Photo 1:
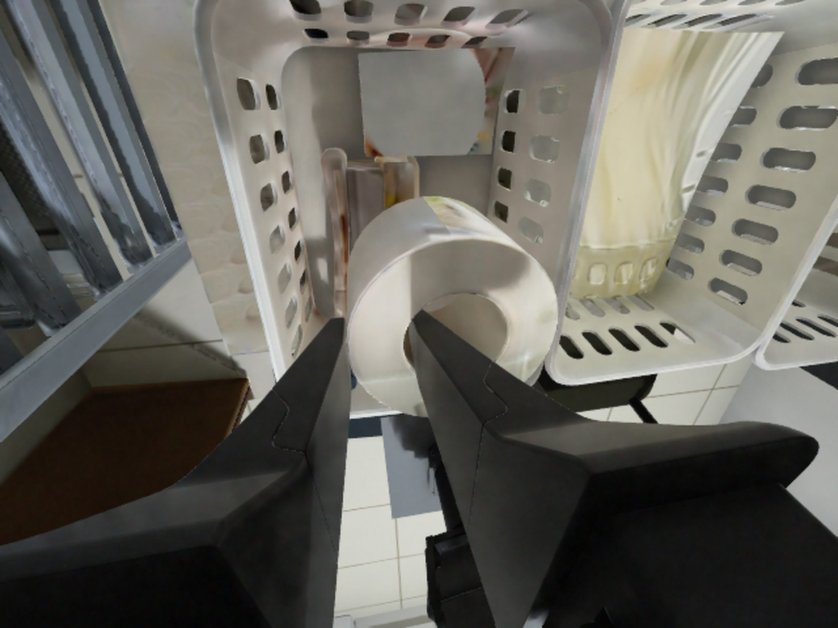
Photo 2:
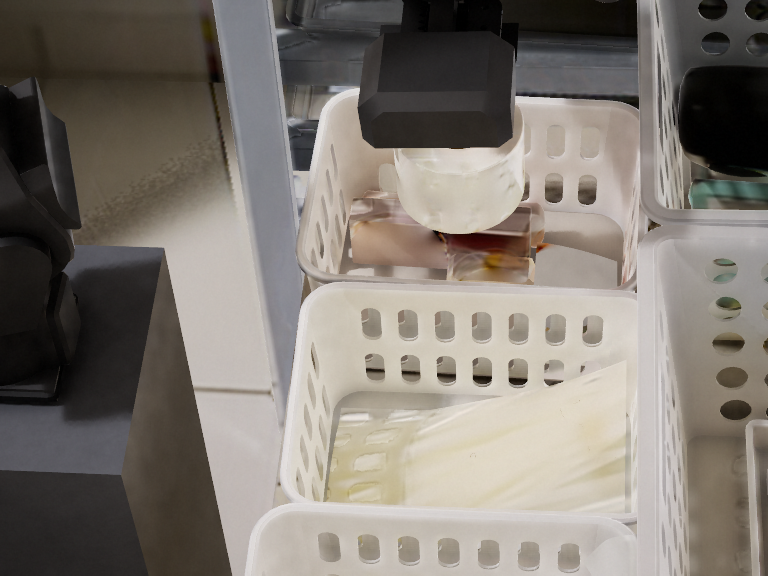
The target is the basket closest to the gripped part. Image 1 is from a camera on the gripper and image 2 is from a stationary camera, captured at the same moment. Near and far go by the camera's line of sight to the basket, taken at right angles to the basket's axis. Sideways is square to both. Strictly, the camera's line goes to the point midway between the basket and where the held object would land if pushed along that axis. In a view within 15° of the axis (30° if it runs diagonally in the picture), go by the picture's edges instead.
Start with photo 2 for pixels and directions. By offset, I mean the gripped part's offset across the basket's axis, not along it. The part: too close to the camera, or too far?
Too close
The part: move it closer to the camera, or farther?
Farther
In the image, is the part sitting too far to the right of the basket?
No
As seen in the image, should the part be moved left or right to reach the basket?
Right
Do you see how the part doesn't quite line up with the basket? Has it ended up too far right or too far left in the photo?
It's ended up too far left.
